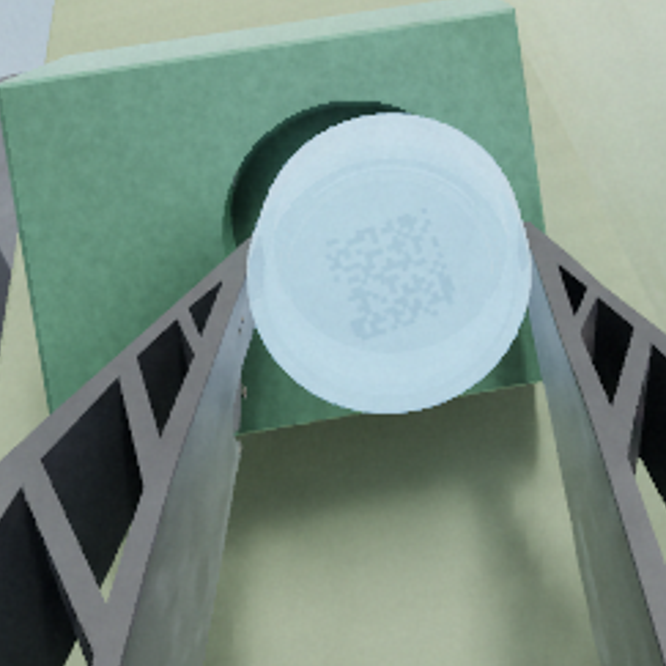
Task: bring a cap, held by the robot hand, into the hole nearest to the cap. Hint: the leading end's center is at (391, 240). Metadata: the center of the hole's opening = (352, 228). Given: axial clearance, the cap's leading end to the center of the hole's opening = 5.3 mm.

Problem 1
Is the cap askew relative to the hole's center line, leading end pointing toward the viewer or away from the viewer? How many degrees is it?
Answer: toward, 4.4 deg
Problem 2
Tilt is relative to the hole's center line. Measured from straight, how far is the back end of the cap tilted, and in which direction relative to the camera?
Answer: 4.4°, away from the camera
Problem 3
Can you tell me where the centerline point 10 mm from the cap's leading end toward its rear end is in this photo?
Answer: (390, 274)
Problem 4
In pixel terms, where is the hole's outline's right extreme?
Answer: (480, 228)
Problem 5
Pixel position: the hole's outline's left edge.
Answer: (222, 227)
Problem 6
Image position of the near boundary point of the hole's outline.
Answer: (356, 100)
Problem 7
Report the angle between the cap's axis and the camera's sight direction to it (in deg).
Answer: 21.8 deg
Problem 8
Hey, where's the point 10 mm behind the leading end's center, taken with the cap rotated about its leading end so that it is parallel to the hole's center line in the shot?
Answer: (392, 267)
